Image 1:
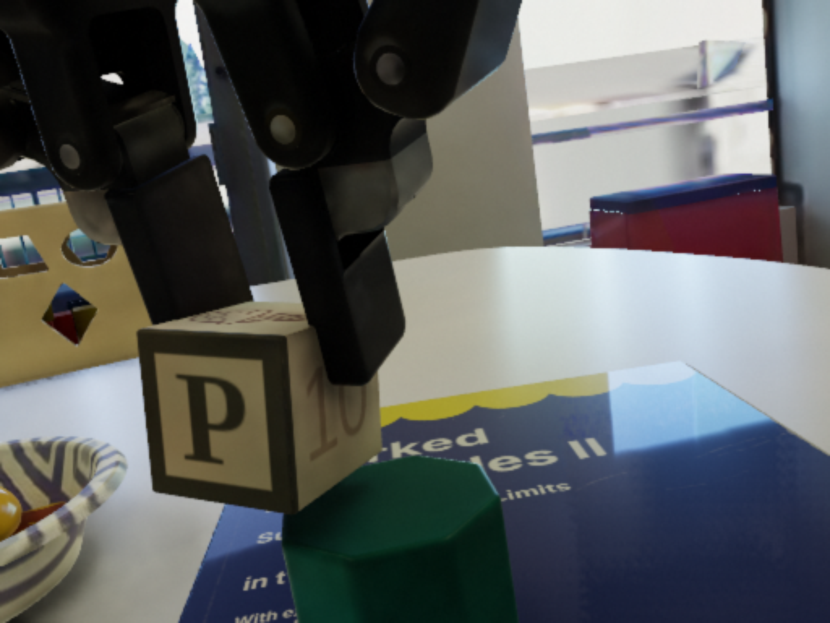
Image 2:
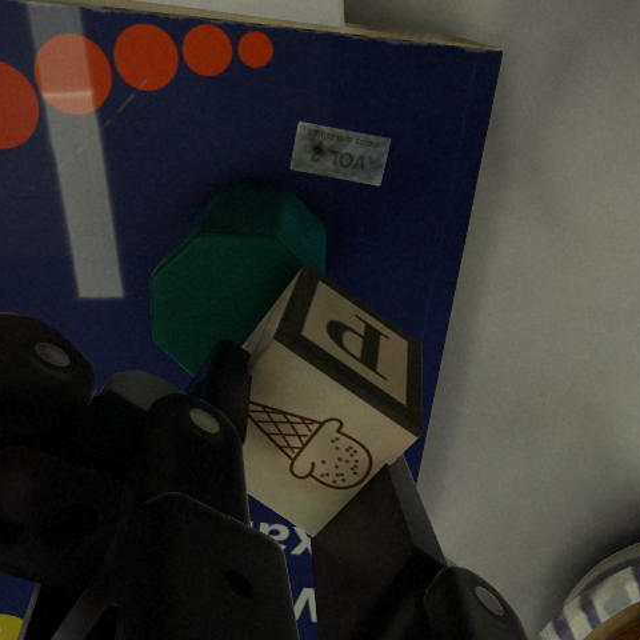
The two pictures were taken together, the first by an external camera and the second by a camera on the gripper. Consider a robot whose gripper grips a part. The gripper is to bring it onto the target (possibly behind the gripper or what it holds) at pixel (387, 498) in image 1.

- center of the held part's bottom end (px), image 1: [273, 471]
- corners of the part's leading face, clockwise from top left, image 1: [150, 493], [258, 437], [383, 451], [294, 516]
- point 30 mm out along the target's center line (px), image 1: [360, 339]
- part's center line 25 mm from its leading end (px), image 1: [263, 336]
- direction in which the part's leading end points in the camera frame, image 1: [0.04, 0.99, 0.16]
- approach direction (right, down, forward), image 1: [0.15, 0.97, 0.21]
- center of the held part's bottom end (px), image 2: [321, 354]
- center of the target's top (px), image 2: [236, 315]
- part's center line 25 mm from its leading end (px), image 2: [302, 429]
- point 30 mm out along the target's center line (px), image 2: [210, 392]
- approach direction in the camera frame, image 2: [0.06, -0.30, 0.95]
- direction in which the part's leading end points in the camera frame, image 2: [0.18, -0.33, 0.93]
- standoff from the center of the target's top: 7.8 mm
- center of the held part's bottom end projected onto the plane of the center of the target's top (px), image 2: [322, 336]
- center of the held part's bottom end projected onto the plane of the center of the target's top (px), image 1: [281, 510]

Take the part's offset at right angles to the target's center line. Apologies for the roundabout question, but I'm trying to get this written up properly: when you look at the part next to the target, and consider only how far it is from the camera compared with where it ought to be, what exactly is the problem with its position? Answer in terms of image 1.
It's too far from the camera

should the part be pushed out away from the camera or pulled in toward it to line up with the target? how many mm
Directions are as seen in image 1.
pulled in toward the camera, 4.7 mm

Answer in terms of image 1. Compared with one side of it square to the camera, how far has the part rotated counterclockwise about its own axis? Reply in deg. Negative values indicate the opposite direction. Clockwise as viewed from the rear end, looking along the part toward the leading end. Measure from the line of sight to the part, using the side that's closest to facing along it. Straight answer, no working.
-36

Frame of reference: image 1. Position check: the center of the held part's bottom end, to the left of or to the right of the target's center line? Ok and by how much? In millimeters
left, 19.2 mm

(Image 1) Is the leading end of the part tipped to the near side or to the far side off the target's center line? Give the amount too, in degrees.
near side, 1°

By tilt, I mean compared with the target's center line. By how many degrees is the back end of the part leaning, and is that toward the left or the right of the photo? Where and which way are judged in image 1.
7°, toward the right.

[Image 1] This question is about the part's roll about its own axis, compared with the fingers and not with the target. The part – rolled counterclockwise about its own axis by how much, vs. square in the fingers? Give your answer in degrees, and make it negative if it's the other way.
0

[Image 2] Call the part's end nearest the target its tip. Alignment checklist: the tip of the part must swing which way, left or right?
left

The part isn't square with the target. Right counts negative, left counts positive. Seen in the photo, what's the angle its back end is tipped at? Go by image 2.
6°
